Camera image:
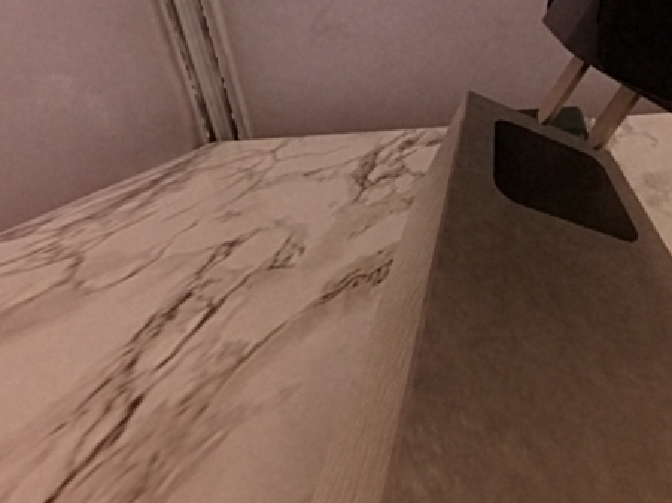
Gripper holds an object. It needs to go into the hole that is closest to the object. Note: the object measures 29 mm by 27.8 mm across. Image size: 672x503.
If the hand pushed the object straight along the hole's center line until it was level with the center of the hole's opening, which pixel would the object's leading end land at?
(540, 178)
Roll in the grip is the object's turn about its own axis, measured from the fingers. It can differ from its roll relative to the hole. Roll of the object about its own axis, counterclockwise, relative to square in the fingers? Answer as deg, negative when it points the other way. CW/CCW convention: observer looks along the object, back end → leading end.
0.6
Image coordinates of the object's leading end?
(567, 134)
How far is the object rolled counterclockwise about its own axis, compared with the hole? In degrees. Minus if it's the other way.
2.9
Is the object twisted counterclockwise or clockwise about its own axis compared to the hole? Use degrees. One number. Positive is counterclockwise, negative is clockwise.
2.9
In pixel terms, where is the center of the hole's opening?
(560, 172)
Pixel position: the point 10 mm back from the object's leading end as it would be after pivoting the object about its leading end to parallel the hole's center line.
(591, 93)
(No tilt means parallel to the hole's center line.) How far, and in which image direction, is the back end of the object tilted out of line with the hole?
3.0° to the right
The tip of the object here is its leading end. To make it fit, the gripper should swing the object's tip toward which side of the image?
Right
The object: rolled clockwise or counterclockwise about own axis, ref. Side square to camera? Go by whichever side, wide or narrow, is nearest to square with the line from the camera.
counterclockwise
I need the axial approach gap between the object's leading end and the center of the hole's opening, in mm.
11.6 mm
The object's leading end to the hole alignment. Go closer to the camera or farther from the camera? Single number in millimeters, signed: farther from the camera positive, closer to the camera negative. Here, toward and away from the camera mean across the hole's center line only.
7.5
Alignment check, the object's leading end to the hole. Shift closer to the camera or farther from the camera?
farther
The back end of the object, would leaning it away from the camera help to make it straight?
No
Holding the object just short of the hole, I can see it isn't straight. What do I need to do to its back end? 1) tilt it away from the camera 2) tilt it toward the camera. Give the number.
2
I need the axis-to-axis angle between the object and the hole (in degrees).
3.7 deg
